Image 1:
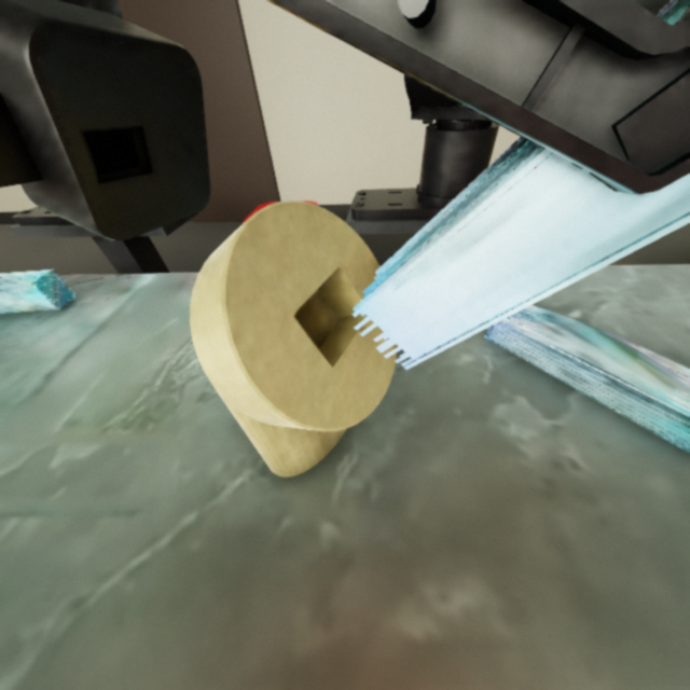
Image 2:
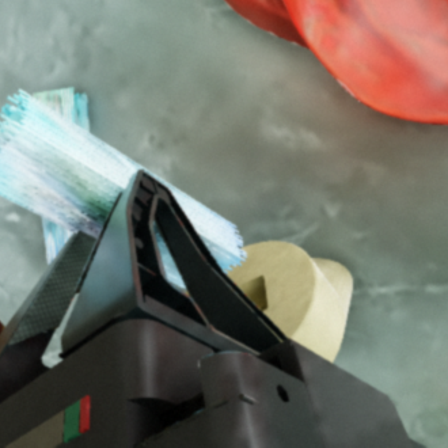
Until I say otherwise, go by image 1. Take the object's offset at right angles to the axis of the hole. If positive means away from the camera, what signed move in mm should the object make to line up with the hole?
+4.1 mm
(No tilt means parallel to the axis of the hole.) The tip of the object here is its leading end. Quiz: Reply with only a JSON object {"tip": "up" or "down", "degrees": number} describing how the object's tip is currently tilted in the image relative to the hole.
{"tip": "down", "degrees": 19}
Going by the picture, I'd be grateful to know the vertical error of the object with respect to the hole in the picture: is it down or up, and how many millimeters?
Down, 4.0 mm
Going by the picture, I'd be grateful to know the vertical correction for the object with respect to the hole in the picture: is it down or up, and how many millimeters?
Up, 4.0 mm
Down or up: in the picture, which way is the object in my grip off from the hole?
down
